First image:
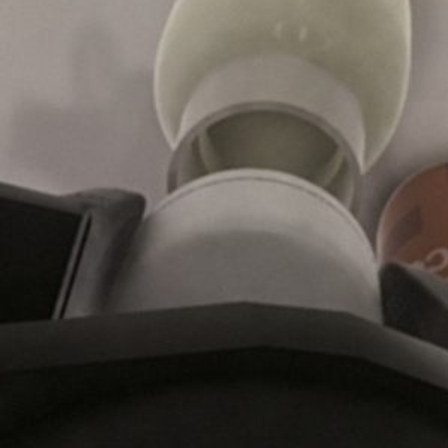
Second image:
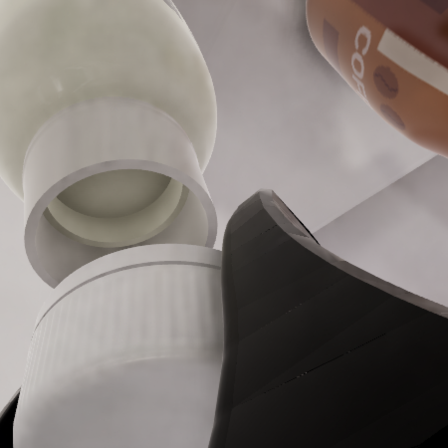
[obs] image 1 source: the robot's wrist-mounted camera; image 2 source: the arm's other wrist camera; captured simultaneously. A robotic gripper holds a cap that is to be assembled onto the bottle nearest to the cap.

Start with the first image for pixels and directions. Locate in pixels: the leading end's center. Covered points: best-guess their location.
(249, 292)
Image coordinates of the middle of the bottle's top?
(265, 187)
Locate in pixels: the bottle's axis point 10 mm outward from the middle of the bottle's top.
(260, 222)
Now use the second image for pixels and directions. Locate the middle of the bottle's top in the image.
(124, 242)
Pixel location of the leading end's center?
(167, 350)
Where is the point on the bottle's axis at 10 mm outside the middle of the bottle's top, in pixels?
(132, 284)
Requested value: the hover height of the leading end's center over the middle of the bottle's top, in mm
21.7 mm
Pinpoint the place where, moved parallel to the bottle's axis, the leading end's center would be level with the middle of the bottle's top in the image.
(145, 251)
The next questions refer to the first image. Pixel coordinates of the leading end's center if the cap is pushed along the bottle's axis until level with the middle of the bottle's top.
(262, 209)
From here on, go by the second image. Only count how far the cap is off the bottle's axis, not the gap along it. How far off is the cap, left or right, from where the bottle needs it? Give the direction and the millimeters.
3.2 mm right
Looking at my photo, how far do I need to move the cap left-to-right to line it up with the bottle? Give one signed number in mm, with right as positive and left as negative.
-3.2 mm
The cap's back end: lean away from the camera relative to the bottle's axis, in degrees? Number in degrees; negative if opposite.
-9
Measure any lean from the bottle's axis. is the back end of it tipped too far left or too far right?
left
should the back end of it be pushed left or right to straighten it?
right
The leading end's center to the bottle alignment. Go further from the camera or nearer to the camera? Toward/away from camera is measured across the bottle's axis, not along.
nearer
